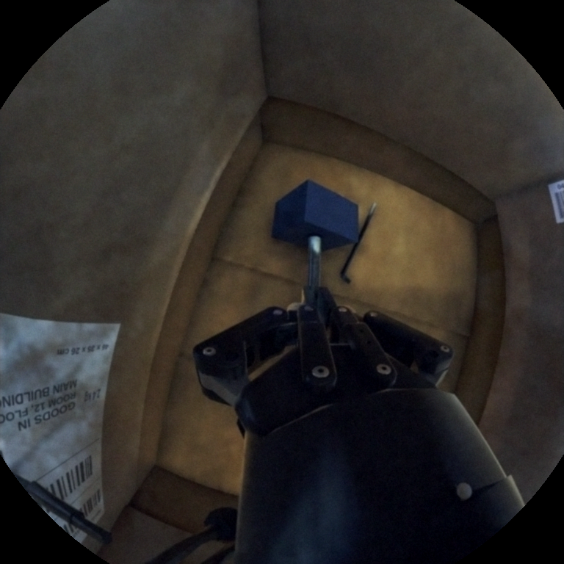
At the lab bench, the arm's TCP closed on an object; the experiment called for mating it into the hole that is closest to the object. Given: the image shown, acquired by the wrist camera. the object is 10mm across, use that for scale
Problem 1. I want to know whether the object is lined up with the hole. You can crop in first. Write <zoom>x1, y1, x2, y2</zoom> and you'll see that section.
<zoom>260, 210, 360, 310</zoom>
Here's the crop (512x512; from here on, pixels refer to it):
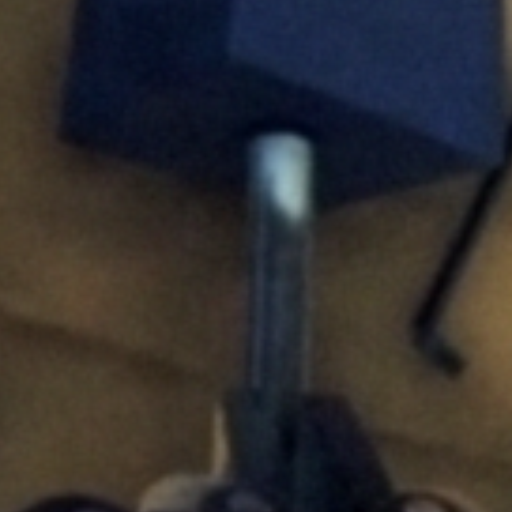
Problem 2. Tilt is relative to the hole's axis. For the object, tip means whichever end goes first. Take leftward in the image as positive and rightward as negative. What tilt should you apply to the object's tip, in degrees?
-4°
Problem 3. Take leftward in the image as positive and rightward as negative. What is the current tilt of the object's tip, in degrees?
4°
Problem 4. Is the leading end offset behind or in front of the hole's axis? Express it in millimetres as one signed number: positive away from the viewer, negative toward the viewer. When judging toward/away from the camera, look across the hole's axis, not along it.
-2
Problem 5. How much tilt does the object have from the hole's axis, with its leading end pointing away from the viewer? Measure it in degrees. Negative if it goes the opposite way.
0
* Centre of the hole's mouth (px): (281,134)
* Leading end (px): (280,144)
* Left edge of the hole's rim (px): (239,131)
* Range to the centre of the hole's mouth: 19.4 cm
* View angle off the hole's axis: 69°
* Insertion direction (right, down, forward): [0.11, -0.98, 0.15]
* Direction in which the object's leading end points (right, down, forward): [0.05, -0.99, 0.16]
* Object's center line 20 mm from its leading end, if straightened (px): (270,262)
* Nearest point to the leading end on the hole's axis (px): (280,148)
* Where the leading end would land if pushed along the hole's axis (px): (281,130)
